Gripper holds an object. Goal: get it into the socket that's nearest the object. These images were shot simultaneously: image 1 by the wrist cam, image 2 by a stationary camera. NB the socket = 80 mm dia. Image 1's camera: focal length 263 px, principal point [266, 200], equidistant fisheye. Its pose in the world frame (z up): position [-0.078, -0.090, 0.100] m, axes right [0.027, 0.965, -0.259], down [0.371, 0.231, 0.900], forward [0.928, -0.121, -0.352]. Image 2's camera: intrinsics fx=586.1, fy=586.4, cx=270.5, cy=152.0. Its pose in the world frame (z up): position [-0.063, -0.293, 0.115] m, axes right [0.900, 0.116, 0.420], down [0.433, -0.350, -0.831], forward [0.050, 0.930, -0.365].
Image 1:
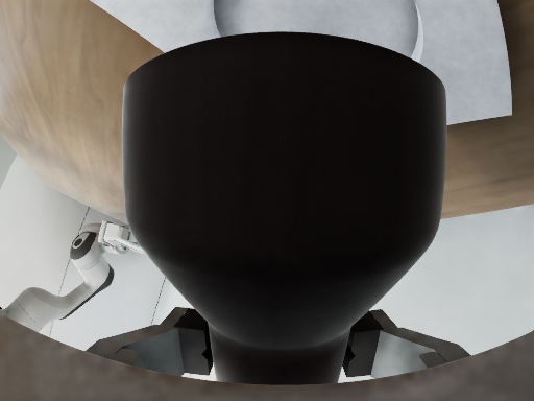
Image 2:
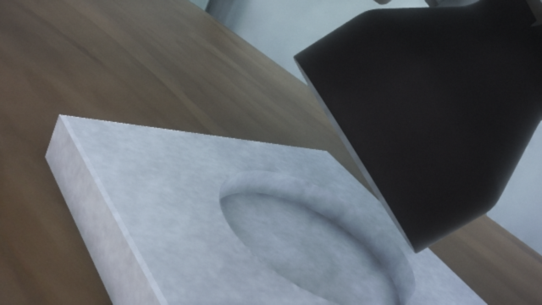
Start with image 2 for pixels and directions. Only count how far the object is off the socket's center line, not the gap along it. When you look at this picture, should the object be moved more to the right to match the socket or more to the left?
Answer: right
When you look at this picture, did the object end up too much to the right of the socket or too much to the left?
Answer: left
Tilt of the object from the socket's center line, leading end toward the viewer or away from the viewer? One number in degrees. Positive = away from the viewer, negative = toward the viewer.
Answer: -20
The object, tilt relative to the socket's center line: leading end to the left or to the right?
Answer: Left
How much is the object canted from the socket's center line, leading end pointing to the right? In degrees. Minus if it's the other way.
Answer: -29
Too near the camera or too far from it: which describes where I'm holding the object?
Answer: Too near the camera.
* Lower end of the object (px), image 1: [284, 97]
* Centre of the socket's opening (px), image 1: [307, 42]
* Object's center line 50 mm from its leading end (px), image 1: [281, 278]
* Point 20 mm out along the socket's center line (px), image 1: [297, 76]
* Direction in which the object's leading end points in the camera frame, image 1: [0.01, -0.98, -0.18]
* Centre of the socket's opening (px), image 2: [318, 232]
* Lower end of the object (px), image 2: [352, 154]
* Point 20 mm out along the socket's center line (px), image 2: [344, 188]
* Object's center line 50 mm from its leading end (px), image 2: [479, 77]
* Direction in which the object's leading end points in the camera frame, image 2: [-0.85, 0.52, 0.09]
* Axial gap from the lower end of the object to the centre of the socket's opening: 33 mm
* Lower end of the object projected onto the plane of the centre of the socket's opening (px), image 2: [310, 229]
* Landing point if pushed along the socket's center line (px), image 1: [305, 34]
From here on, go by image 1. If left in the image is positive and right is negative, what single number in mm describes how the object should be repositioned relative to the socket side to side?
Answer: -2 mm
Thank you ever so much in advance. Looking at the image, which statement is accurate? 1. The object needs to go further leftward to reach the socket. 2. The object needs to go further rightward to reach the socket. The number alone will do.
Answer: 2
